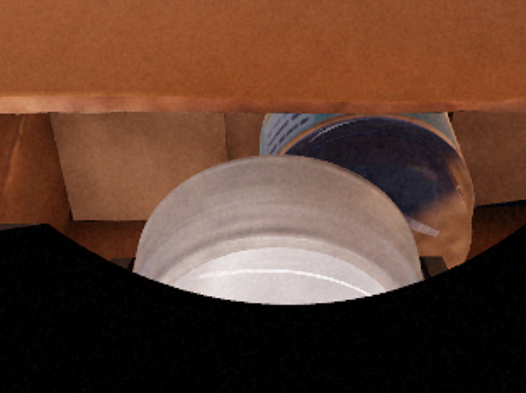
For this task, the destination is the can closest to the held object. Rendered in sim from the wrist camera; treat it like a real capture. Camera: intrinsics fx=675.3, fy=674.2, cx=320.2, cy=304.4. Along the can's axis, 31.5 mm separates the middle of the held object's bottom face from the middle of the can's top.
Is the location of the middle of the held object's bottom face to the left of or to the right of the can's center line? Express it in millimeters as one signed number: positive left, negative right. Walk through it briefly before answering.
Leading end at (279, 278), can at (371, 246)
Gap along the axis ≈ 31.5 mm
Pushed straight on, it lands at (278, 205)
Its miss has a component of 88.4 px left
Scale that way ≈ 3.35 px/mm
Offset = 88.4 / 3.35 = 26.4 mm
Answer: +26.4
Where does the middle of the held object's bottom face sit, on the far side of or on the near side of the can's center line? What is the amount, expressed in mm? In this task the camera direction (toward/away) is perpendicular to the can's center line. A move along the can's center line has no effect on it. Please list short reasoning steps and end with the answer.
Leading end at (279, 278), can at (371, 246)
Gap along the axis ≈ 31.5 mm
Pushed straight on, it lands at (278, 205)
Its miss has a component of 49.8 px to the near side
Scale that way ≈ 2.66 px/mm
Offset = 49.8 / 2.66 = 18.7 mm
Answer: Near side, 18.7 mm
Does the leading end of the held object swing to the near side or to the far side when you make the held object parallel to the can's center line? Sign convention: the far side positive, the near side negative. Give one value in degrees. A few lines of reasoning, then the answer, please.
If it were straight, the held object would be seen about 42° from end-on
It's seen about 40° from end-on
Its tail end leans 42 - 40 = 2° to the near side, so its leading end points to the far side
Answer: -2
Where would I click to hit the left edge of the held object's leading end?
(141, 290)
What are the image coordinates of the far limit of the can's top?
(373, 317)
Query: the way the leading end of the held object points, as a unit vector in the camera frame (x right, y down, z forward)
[-0.04, -0.67, 0.74]
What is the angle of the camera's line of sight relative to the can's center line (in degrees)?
40°
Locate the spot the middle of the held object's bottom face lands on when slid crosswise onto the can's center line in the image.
(383, 319)
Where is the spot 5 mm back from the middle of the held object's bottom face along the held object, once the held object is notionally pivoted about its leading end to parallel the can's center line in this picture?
(279, 291)
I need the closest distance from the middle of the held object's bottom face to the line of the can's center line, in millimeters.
32.3 mm
